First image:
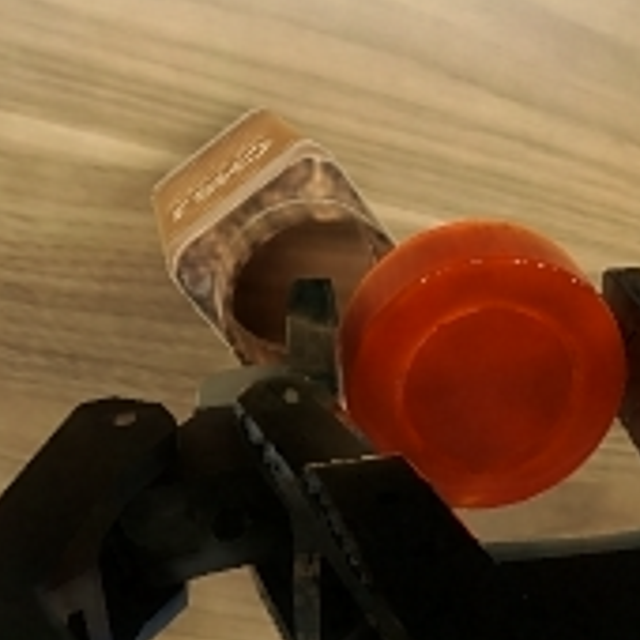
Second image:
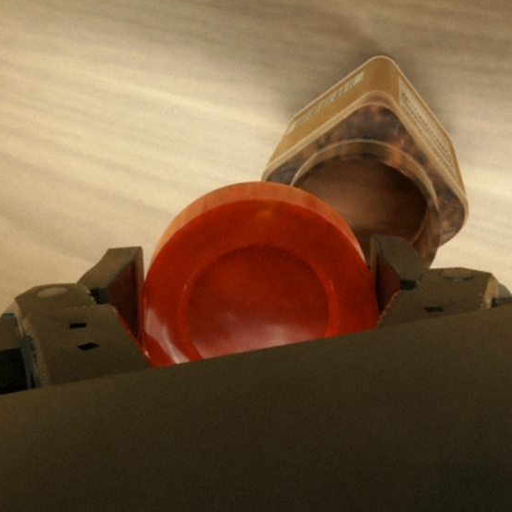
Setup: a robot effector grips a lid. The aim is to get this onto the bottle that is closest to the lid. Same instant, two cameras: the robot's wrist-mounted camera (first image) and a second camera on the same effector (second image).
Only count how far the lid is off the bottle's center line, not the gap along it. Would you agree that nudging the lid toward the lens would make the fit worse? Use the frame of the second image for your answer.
No
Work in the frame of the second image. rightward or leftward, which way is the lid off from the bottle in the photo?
leftward
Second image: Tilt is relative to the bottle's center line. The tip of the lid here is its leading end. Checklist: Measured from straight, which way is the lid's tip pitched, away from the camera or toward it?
The tip is pitched 8° away from the camera.
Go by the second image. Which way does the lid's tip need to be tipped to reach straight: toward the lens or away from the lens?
Toward the lens, by 8°.
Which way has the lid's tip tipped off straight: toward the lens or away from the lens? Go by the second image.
Away from the lens, by 8°.
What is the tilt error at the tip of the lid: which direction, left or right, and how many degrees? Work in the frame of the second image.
Left, 8°
